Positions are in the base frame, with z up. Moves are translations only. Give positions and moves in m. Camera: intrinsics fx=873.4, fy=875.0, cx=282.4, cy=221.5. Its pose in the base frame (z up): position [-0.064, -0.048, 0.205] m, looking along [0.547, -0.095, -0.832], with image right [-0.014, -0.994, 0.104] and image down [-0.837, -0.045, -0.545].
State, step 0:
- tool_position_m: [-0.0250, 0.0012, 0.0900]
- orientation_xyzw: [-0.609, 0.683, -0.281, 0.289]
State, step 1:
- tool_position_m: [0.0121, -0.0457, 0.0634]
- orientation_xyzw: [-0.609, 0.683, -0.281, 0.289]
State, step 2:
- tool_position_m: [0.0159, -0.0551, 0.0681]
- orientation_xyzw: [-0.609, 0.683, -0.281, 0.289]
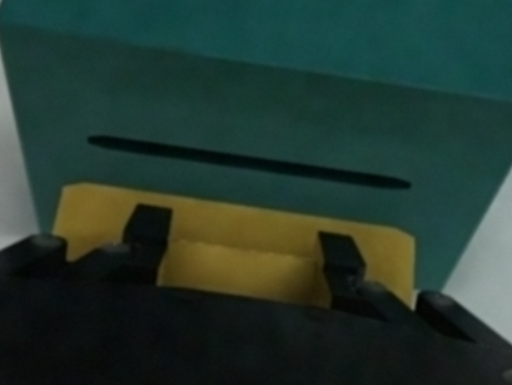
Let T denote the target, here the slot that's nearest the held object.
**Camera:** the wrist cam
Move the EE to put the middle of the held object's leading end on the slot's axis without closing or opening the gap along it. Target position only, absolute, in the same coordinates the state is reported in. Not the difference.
[0.0159, -0.0554, 0.0607]
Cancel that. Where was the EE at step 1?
[0.0121, -0.0457, 0.0634]
